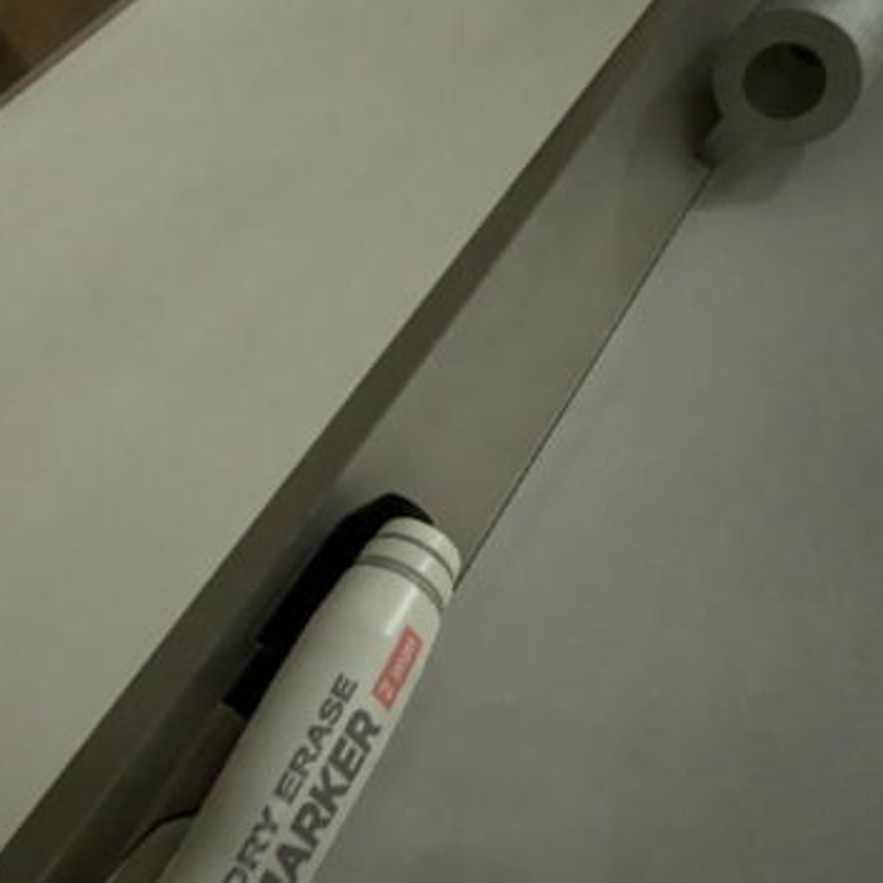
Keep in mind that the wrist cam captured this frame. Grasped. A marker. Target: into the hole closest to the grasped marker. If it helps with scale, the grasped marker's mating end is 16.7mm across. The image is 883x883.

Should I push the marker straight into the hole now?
No. Tilt the marker's rear end 9 degrees left and 5 degrees down in the image, pivoting on its leading end. Then guide it straight in.
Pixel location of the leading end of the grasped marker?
(421, 546)
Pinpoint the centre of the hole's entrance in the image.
(783, 82)
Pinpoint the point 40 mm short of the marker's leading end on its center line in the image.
(284, 790)
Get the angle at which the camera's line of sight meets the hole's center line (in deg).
29 degrees
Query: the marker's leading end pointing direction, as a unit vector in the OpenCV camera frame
[0.46, -0.66, 0.60]
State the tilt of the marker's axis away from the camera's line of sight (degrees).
58 degrees
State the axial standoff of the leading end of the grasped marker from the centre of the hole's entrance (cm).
15.63 cm
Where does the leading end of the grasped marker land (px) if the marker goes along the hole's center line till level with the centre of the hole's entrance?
(783, 81)
